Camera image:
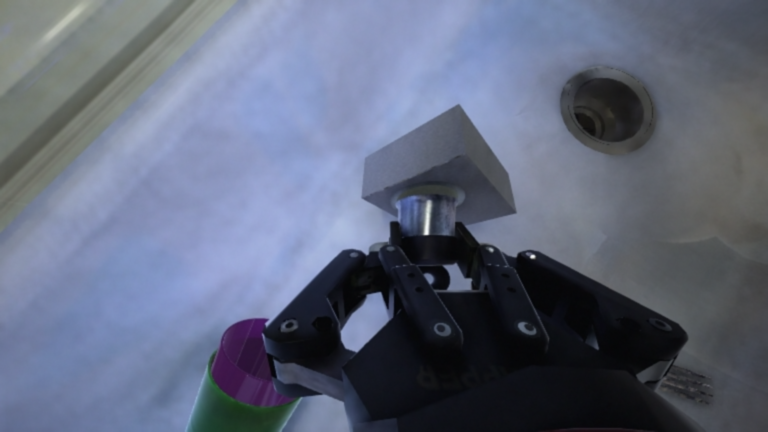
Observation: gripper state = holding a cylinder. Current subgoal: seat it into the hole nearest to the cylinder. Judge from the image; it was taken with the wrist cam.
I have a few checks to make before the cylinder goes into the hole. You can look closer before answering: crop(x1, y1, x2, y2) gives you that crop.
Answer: crop(360, 140, 510, 290)
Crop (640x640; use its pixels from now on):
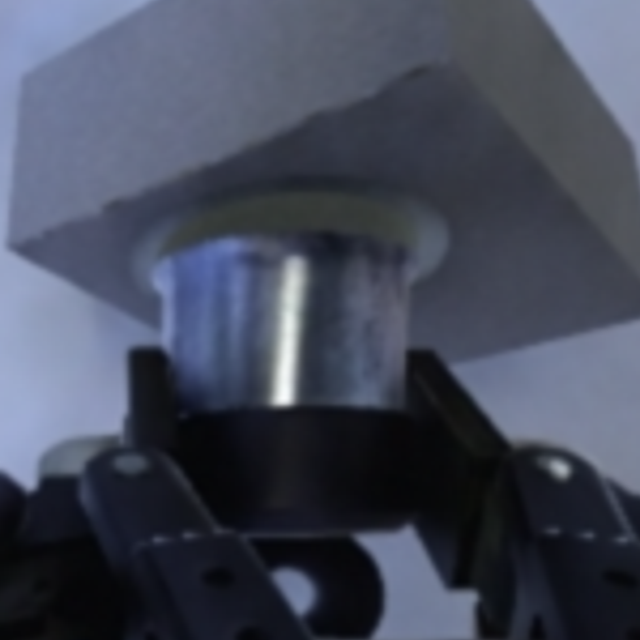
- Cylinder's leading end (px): x=283, y=272
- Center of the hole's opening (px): x=284, y=260
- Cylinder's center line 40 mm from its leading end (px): x=286, y=523
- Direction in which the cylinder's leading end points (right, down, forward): [0.03, -0.97, 0.24]
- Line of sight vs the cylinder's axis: 73°
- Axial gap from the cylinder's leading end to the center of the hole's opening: 5.4 mm
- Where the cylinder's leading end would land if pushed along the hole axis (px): x=282, y=242
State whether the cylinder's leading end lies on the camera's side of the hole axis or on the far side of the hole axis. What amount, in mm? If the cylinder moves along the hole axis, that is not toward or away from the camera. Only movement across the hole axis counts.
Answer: Camera's side, 6.1 mm
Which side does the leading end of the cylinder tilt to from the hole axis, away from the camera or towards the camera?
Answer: Towards
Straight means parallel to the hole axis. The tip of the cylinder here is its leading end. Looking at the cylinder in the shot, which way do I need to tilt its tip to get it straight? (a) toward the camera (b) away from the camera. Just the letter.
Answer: b
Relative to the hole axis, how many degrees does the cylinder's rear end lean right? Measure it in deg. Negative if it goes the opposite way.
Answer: -1
